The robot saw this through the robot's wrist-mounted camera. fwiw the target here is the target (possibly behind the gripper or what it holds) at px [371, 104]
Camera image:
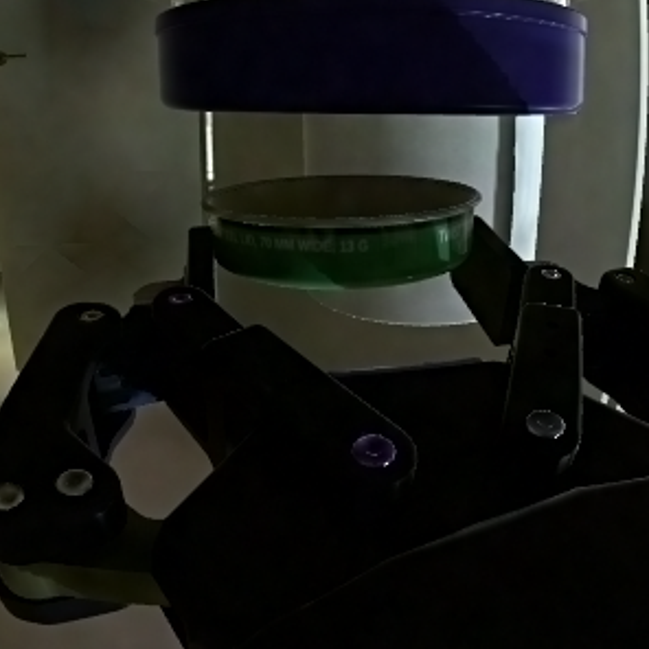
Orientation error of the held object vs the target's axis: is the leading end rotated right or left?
Left

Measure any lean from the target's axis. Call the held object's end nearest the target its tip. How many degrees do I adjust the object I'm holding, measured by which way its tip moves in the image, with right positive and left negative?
1.8°

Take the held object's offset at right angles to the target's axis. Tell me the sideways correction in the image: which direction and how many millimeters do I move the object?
Right, 8 mm

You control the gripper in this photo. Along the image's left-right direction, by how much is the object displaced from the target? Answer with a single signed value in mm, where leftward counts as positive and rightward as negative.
+8 mm

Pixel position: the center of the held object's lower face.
(340, 191)

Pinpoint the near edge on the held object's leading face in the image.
(335, 219)

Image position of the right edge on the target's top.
(567, 110)

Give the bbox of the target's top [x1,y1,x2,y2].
[163, 99, 579, 116]

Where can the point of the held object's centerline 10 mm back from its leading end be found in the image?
(341, 228)

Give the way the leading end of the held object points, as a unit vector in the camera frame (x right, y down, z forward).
[-0.04, -0.99, -0.15]

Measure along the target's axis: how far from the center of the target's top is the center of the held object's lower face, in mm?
23 mm

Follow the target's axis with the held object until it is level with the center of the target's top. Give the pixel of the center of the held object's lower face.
(341, 105)
